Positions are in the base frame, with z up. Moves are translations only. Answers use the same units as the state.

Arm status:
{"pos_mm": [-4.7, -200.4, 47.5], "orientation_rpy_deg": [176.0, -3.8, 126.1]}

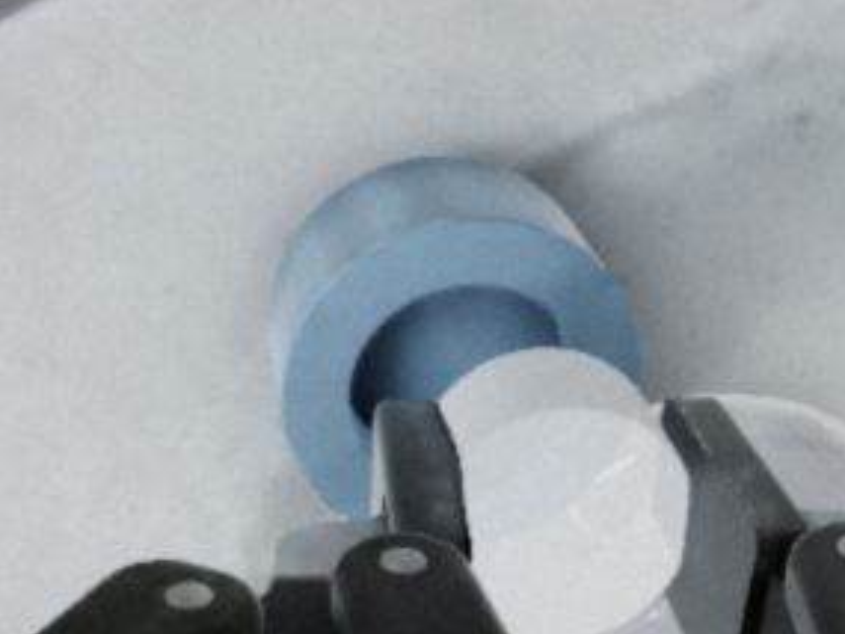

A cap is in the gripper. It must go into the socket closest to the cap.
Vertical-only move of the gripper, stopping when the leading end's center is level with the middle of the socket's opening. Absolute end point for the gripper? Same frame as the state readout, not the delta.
[-4.7, -200.4, 28.6]
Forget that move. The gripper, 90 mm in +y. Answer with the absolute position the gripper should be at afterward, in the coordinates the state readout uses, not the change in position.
[-4.7, -110.4, 47.5]
